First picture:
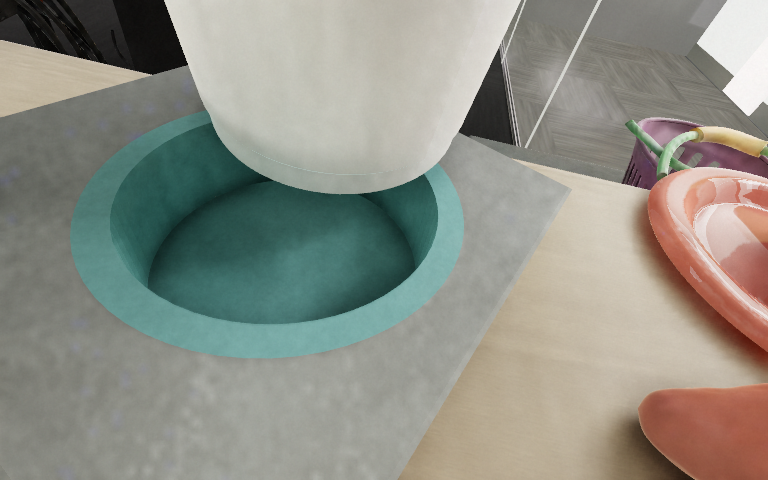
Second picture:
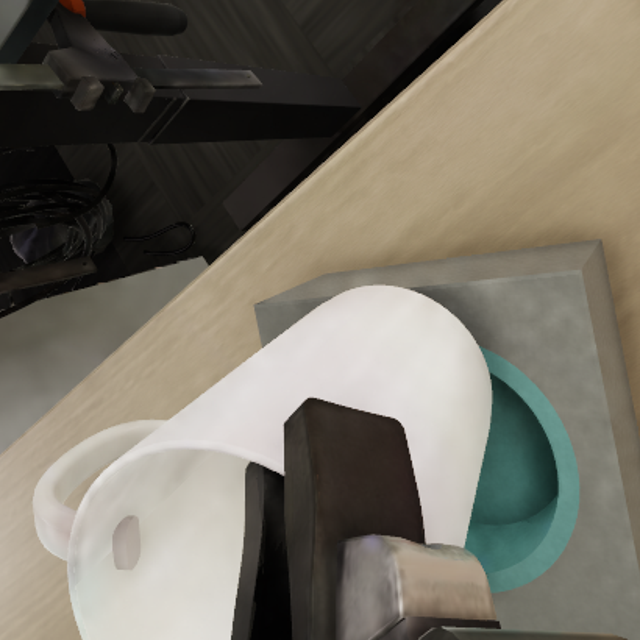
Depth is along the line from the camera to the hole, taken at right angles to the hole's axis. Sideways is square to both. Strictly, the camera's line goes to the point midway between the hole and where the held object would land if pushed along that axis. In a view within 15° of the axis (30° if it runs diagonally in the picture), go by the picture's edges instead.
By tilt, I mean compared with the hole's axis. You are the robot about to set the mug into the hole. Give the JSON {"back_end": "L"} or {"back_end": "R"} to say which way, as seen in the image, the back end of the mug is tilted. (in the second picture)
{"back_end": "R"}
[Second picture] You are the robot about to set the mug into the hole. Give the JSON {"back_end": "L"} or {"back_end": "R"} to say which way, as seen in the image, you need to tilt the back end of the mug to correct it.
{"back_end": "L"}
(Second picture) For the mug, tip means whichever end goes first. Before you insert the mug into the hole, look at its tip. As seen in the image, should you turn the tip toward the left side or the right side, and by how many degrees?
The right side, 10 degrees
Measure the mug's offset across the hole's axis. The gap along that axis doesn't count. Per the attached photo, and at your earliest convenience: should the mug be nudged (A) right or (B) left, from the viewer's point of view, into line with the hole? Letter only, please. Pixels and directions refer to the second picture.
A
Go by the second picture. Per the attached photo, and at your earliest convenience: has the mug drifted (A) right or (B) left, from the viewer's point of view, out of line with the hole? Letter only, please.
B
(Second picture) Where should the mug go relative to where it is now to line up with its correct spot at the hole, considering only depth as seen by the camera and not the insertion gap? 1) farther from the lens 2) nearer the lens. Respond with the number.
1
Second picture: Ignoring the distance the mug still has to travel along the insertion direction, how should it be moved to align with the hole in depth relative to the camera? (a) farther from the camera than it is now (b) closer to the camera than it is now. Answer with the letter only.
a
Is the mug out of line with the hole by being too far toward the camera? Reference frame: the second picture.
Yes
